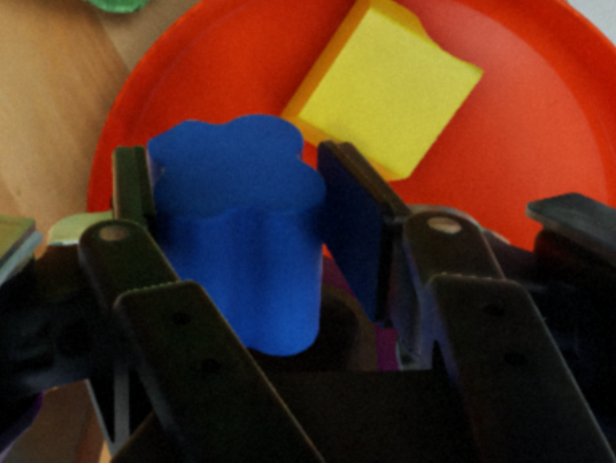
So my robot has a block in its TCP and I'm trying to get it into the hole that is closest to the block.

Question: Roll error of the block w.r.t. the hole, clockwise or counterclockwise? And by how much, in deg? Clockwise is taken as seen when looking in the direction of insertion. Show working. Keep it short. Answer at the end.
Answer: Across its leading end, its midline runs from (158, 303) to (307, 291)
Matched to the hole, that would run from (160, 285) to (309, 310)
So it's rolled about 19° counterclockwise
=> Counterclockwise, 19 degrees
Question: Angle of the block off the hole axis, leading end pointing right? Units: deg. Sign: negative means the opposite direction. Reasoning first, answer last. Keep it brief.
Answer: Leading end at (232, 297)
30 mm back along its center line: (231, 197)
If it were straight, that would be at (256, 187)
The difference has a component of 21.3 px left
At about 4.55 px/mm, that's 21.3 / 4.55 = 4.7 mm
Its tail end leans asin(4.7 / 30) = 9° that way, so its leading end points right
=> 9
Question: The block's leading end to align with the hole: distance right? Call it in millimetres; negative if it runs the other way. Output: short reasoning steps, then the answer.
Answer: Leading end at (232, 297), hole at (281, 324)
Gap along the axis ≈ 5.8 mm
Pushed straight in, it lands at (228, 317)
Its miss has a component of 53.8 px left
Scale that way ≈ 4.33 px/mm
Offset = 53.8 / 4.33 = 12.4 mm
=> 12.4
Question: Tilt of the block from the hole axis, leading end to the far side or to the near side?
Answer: Far side
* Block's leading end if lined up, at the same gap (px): (286, 304)
